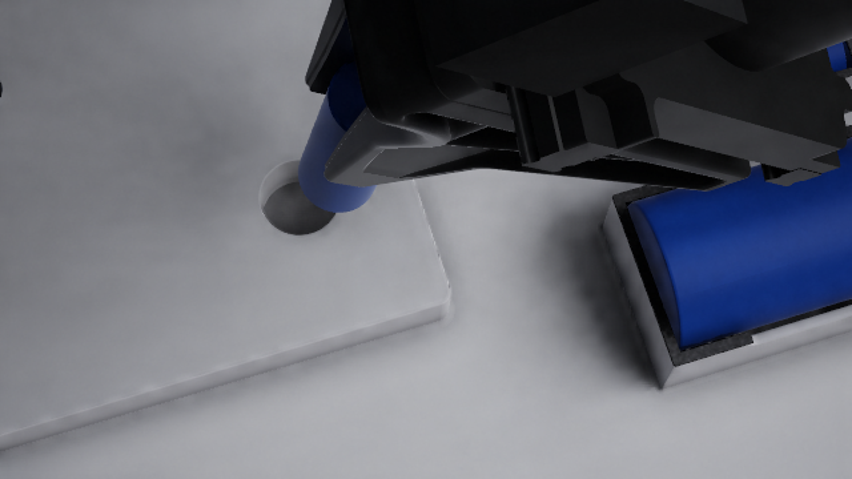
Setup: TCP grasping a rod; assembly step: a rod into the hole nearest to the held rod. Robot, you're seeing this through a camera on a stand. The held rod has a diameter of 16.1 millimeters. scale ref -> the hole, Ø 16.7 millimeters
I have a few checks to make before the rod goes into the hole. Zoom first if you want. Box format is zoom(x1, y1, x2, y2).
zoom(230, 70, 490, 330)
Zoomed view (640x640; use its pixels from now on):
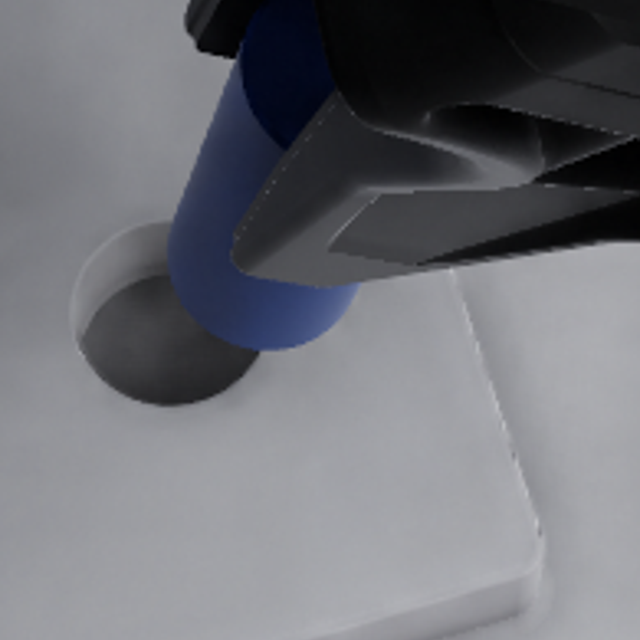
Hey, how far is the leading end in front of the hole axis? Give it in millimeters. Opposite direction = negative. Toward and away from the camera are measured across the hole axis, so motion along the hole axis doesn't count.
4
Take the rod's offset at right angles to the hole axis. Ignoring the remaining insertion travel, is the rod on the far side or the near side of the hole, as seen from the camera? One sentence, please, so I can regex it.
It is on the near side.
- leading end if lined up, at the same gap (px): (164, 212)
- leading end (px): (263, 257)
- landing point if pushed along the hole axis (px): (264, 355)
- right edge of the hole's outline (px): (268, 309)
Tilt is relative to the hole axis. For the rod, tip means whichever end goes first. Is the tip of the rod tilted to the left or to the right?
The tip is tilted to the left.
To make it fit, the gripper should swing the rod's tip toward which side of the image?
Right
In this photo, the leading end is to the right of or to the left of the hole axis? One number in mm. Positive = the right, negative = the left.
8
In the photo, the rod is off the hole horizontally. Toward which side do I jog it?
The left side
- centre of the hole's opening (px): (170, 312)
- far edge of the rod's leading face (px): (261, 163)
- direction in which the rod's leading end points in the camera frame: [-0.17, 0.25, 0.95]
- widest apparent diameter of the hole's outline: 195 px
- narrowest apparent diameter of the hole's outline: 182 px
